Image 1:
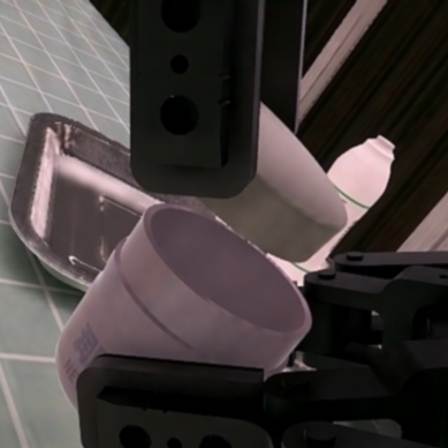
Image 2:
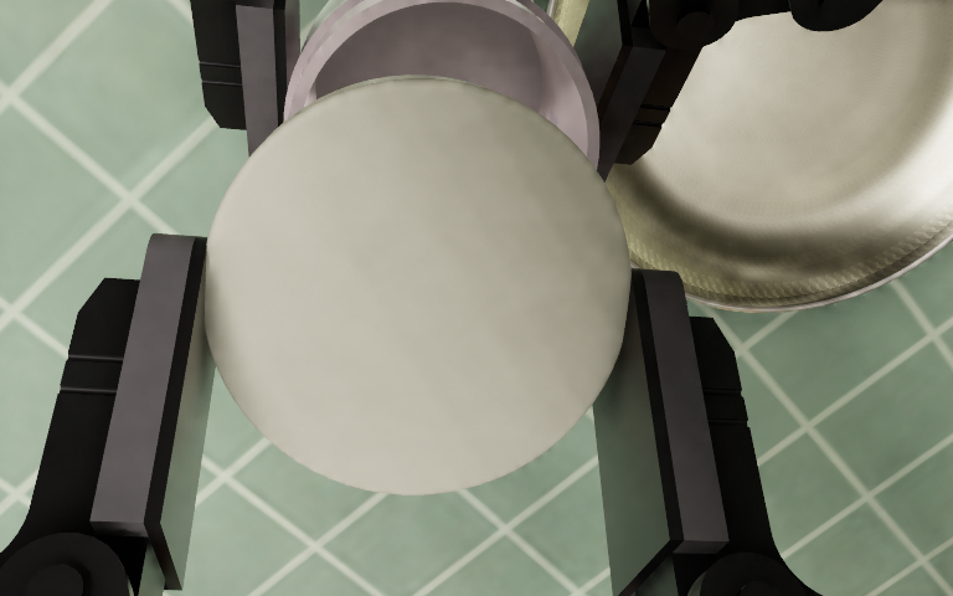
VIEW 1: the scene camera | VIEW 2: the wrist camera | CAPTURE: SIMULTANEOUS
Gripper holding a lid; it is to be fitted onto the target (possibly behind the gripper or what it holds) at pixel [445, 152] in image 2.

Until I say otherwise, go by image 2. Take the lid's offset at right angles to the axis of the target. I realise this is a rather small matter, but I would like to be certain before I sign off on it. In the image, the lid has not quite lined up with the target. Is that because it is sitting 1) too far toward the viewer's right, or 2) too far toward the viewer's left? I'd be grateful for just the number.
2
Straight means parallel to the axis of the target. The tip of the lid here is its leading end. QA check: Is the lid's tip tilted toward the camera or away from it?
The tip is tilted 9.5° away from the camera.
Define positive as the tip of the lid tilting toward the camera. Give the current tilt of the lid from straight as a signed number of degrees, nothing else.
-9.5
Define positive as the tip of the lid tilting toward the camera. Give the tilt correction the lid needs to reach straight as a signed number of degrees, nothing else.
9.5
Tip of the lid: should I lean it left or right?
Right.
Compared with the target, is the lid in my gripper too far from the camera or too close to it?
It's too far from the camera.
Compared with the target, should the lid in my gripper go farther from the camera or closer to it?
It should go closer to the camera.
